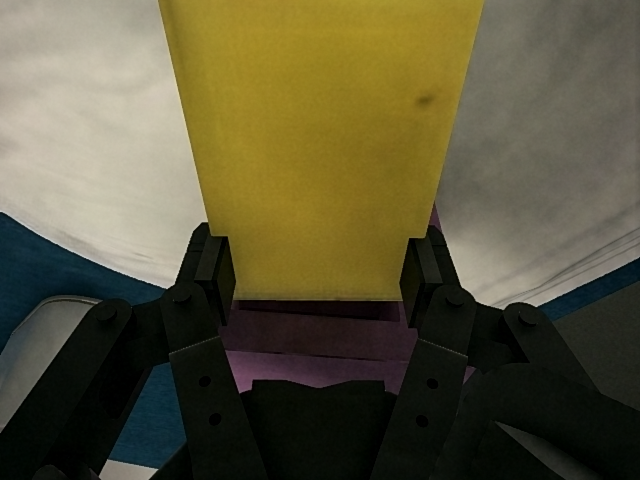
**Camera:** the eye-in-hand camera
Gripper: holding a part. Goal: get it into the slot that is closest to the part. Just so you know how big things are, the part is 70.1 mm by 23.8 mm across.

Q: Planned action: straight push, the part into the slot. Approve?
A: No. Swing the part's rear end 5.3° to the right and 3.5° toward the viewer, pivoting on its leading end. Shift the part 3.9 mm away from the viewer. Then slide it straight in.
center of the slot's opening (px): (315, 290)
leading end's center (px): (317, 278)
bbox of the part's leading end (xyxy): [225, 256, 410, 301]
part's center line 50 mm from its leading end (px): (318, 172)
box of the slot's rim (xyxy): [225, 260, 400, 322]
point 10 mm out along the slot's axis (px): (317, 275)
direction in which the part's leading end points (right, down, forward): [-0.01, 0.74, 0.68]
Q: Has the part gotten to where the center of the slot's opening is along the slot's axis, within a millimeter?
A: no
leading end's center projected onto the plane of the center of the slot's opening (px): (314, 297)
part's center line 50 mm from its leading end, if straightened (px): (332, 179)
